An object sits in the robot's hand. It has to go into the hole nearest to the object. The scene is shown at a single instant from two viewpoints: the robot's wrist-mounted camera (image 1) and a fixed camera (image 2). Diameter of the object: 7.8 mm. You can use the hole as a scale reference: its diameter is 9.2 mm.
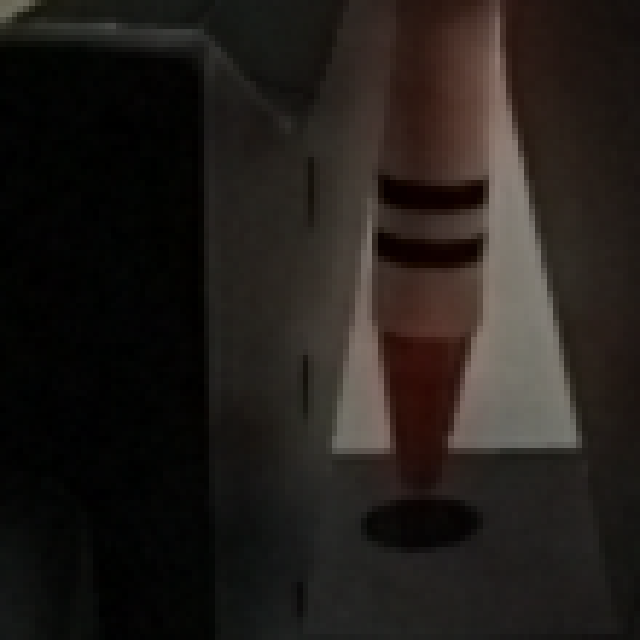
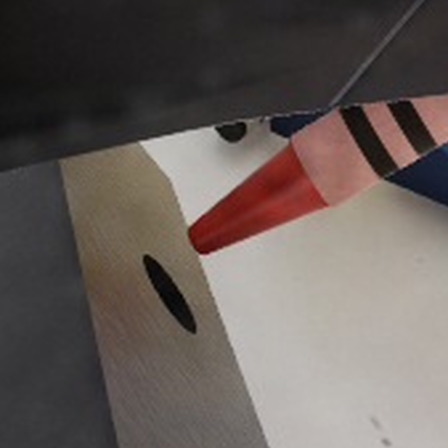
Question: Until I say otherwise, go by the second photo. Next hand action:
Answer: Tilt the object's rear end 3 deg toward the top of the picture and 5 deg away from the viewer, pivoting on its leading end. Shift the object 3 mm toward the bottom of the picture and 3 mm away from the viewer. Then guide it straight in.

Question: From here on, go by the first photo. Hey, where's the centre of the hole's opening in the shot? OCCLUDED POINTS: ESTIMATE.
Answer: (421, 523)

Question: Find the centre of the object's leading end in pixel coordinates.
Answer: (418, 484)

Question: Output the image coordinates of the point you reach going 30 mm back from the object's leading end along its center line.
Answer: (436, 91)

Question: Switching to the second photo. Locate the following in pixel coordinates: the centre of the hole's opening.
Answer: (170, 293)

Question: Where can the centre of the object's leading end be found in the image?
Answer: (193, 242)

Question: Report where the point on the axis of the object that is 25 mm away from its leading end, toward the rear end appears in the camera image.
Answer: (421, 106)

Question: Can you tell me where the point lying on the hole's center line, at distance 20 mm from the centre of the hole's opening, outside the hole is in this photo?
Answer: (340, 180)

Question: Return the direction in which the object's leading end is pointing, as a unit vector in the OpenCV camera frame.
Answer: [-0.84, 0.52, 0.16]

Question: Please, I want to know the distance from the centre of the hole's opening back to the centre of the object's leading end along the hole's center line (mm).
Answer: 5 mm

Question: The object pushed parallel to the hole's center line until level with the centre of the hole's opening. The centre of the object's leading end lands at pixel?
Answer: (149, 272)

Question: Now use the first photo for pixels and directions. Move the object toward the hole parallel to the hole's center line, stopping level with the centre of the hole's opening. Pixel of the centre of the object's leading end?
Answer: (421, 545)
